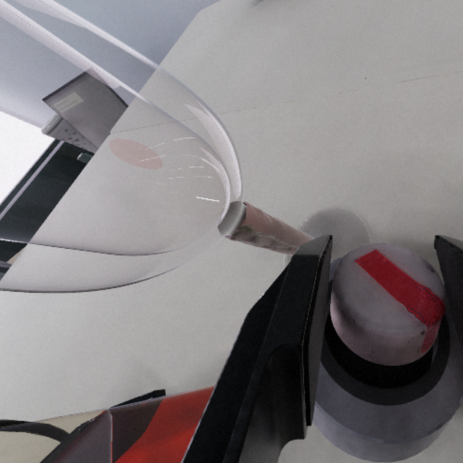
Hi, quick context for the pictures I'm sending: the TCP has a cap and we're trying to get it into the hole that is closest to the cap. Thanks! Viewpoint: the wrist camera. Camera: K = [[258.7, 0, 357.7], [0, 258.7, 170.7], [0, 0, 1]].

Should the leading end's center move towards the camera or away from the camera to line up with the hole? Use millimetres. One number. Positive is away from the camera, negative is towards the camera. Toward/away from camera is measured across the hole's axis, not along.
-1.8

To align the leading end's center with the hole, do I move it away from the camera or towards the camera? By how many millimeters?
towards, 1.8 mm

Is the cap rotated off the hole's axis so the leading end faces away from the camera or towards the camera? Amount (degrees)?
towards, 6.5°

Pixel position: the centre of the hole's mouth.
[380, 318]

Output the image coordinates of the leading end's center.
[383, 307]

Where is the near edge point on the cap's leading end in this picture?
[372, 362]

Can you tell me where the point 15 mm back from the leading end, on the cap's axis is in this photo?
[389, 277]

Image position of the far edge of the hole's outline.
[390, 272]

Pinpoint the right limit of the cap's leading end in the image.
[438, 323]

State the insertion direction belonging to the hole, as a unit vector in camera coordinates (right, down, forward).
[-0.07, 0.86, 0.51]

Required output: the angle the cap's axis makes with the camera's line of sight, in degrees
38.9°

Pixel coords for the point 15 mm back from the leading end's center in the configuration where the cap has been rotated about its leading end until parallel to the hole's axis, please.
[389, 281]

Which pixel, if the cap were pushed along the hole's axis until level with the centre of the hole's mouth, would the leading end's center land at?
[382, 314]
